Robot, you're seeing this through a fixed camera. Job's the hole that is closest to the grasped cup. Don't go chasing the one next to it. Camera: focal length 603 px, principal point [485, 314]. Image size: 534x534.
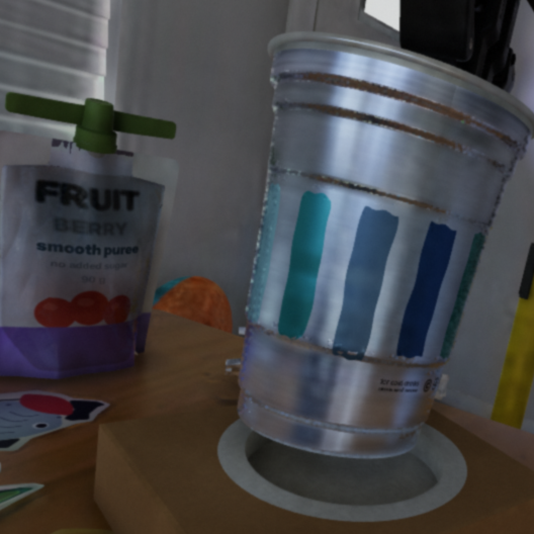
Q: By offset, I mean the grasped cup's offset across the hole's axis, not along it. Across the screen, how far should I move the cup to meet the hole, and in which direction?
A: 8.3 mm to the right
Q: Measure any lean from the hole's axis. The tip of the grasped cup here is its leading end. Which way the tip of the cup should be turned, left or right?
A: It should be turned to the right.
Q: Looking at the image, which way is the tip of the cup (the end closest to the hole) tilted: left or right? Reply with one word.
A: left
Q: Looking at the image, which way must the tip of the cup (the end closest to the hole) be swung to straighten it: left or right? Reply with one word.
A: right
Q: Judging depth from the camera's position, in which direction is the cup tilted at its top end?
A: Away from the camera's position
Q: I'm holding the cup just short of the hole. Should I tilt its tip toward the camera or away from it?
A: Away from the camera.
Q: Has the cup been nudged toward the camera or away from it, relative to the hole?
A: Away from it
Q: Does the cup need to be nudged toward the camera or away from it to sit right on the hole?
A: Toward it
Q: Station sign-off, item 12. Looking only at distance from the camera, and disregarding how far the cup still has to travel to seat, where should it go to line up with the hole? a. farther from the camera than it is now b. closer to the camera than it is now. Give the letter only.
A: b
